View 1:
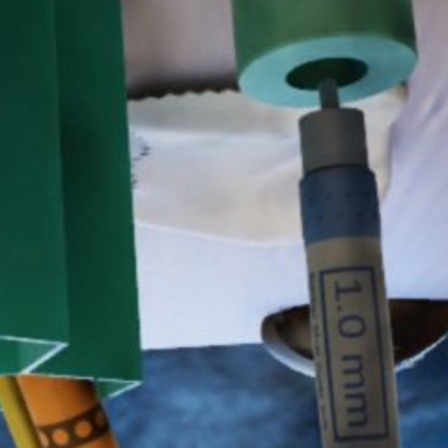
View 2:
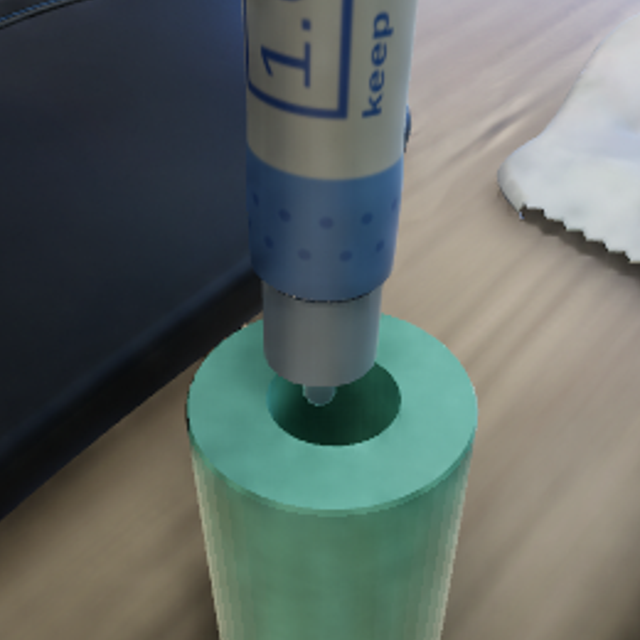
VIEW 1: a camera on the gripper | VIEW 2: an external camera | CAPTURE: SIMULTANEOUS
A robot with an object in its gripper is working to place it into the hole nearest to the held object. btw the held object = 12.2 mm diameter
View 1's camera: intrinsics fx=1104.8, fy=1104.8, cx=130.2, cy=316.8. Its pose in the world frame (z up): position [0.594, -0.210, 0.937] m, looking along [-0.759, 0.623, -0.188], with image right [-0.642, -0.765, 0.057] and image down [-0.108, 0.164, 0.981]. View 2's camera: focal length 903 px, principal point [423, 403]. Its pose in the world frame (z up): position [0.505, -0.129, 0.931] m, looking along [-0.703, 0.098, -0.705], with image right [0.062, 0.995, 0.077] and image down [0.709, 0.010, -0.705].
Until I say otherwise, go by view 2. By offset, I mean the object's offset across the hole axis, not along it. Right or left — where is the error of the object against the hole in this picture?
Left
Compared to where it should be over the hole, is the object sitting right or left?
left
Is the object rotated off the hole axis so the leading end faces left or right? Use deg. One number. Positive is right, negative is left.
-2
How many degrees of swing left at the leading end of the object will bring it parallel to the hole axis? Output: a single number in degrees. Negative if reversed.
-2
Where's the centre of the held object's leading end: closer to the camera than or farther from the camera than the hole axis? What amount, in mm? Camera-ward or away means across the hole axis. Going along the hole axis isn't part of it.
closer, 2.7 mm
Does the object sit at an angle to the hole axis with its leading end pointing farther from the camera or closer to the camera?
closer
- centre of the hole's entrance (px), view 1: [326, 74]
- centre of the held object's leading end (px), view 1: [327, 79]
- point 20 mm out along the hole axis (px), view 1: [338, 192]
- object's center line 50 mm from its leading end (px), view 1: [355, 391]
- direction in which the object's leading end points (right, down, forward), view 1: [-0.06, -0.99, 0.14]
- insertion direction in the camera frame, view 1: [-0.06, -0.98, 0.19]
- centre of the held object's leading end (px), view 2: [319, 401]
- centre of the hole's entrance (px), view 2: [334, 396]
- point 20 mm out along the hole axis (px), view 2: [335, 229]
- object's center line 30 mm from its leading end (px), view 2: [328, 104]
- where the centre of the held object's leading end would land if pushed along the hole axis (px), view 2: [319, 416]
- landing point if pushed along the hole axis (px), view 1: [326, 67]
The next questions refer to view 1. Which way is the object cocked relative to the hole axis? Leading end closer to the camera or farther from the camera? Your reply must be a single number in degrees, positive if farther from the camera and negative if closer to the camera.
-3
